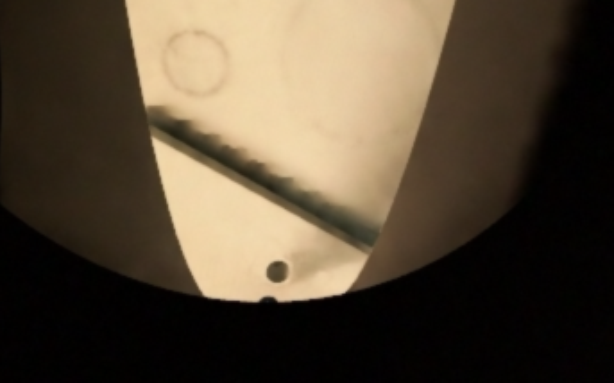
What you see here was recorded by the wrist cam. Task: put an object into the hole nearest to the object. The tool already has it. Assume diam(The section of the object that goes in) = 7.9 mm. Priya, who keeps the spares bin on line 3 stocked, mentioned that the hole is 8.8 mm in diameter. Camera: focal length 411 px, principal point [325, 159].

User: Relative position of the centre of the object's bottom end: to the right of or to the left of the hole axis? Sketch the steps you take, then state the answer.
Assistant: Leading end at [267, 307], hole at [278, 271]
Gap along the axis ≈ 16.3 mm
Pushed straight in, it lands at [265, 283]
Its miss has a component of 13.8 px to the left
Scale that way ≈ 2.7 px/mm
Offset = 13.8 / 2.7 = 5.1 mm
=> left
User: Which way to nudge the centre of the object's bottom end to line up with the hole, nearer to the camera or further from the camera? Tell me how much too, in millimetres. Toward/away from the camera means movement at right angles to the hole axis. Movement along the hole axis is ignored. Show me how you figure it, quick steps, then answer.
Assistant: Leading end at [267, 307], hole at [278, 271]
Gap along the axis ≈ 16.3 mm
Pushed straight in, it lands at [265, 283]
Its miss has a component of 9.1 px further from the camera
Scale that way ≈ 2.43 px/mm
Offset = 9.1 / 2.43 = 3.7 mm
=> nearer, 3.7 mm
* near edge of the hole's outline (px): [277, 261]
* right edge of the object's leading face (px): [279, 305]
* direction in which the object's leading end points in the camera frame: [-0.16, 0.01, 0.99]
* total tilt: 13°
